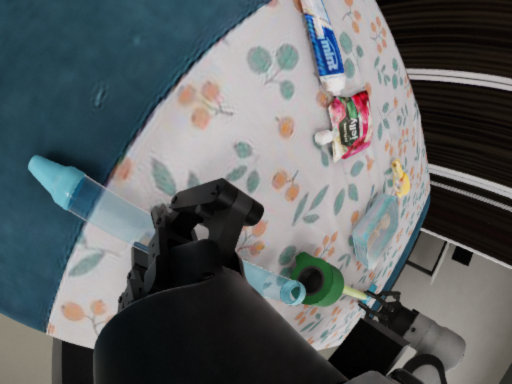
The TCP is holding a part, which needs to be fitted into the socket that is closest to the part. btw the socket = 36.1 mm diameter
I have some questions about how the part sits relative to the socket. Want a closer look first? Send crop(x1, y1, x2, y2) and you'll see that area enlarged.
crop(250, 250, 350, 350)
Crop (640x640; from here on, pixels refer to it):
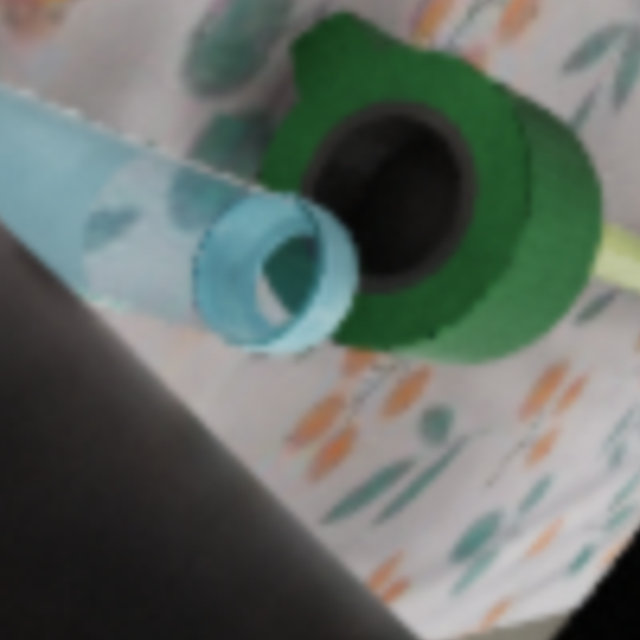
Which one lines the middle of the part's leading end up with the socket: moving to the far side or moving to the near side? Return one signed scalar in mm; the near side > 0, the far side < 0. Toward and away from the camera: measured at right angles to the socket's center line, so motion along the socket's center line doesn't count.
-0.8
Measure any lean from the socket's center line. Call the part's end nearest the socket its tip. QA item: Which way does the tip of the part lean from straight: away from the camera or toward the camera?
The tip leans 7° toward the camera.
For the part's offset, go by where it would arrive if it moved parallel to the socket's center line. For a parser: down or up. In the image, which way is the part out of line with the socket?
down
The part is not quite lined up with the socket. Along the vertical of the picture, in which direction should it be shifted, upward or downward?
Upward
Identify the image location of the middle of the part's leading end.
(297, 281)
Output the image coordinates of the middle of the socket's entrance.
(385, 196)
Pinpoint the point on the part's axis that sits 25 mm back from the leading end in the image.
(219, 256)
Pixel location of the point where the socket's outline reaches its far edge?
(317, 176)
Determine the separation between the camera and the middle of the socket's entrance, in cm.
32.1 cm
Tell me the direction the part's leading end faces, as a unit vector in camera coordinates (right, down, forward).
[0.70, 0.49, 0.51]
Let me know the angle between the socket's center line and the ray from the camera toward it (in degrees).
29°
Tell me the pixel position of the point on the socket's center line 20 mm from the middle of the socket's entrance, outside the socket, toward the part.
(340, 179)
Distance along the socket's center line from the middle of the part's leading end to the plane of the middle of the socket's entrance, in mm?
Unclear at this size: about 16 to 49 mm. A closer look would help.
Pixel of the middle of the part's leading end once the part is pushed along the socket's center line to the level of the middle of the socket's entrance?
(353, 295)
